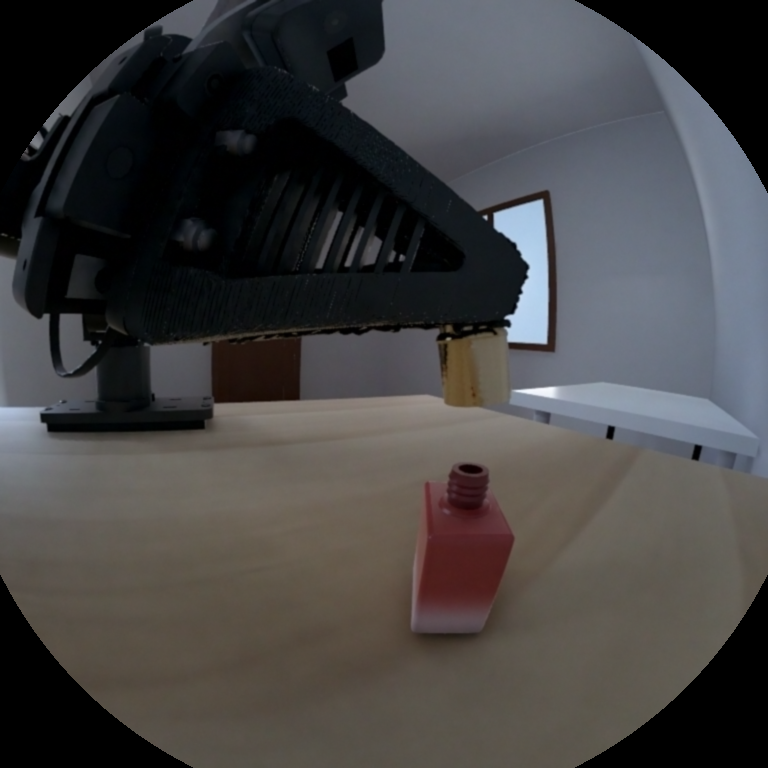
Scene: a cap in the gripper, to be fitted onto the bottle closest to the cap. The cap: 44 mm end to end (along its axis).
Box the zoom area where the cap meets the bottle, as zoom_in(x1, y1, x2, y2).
zoom_in(380, 310, 590, 520)
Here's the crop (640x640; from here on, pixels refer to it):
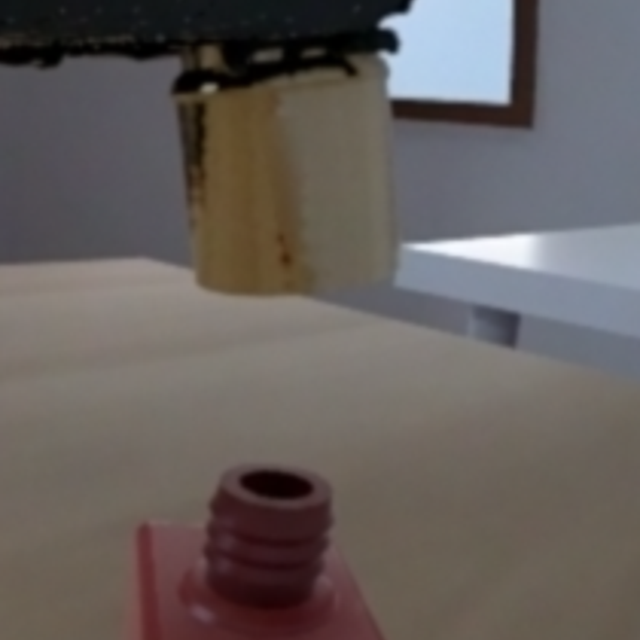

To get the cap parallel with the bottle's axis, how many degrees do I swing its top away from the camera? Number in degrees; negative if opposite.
4

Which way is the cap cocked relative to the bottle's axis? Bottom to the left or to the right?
Right

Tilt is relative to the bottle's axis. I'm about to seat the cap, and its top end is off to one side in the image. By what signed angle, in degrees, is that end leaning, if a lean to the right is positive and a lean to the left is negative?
-10°

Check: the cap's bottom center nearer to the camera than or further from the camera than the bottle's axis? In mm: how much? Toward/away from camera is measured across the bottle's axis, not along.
0 mm
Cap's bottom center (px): [298, 269]
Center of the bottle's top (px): [276, 484]
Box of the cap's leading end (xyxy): [195, 247, 401, 297]
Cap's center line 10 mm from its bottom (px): [287, 147]
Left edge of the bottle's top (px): [217, 476]
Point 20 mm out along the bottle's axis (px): [304, 254]
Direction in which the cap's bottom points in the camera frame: [0.14, 0.98, 0.14]
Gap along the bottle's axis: 19 mm
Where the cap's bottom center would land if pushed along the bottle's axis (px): [271, 483]
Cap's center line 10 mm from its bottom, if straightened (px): [308, 147]
